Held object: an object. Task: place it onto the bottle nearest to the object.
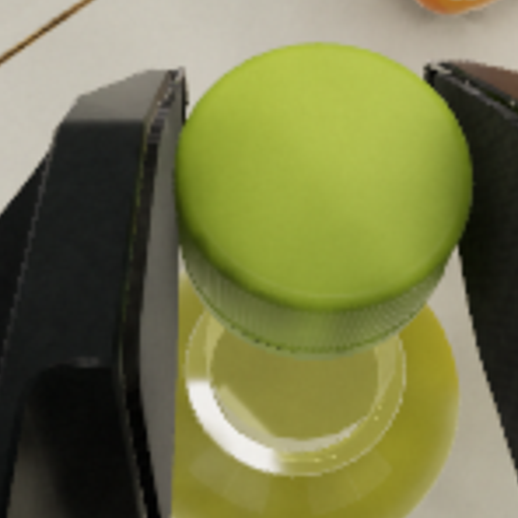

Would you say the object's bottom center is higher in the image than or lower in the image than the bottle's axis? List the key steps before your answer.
Bottom at (313, 234), bottle at (301, 346)
Gap along the axis ≈ 18.3 mm
Pushed straight on, it lands at (305, 278)
Its miss has a component of 68.5 px up in the image
Scale that way ≈ 7.47 px/mm
Offset = 68.5 / 7.47 = 9.2 mm
Answer: higher
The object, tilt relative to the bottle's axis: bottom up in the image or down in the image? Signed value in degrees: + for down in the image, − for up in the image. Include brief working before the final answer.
Bottom at (313, 234)
10 mm back along its center line: (319, 198)
If it were straight, that would be at (318, 203)
The difference has a component of 5.8 px up in the image
At about 9.17 px/mm, that's 5.8 / 9.17 = 0.6 mm
Its upper end leans asin(0.6 / 10) = 3° that way, so its bottom points down in the image
Answer: 3
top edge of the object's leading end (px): (310, 120)
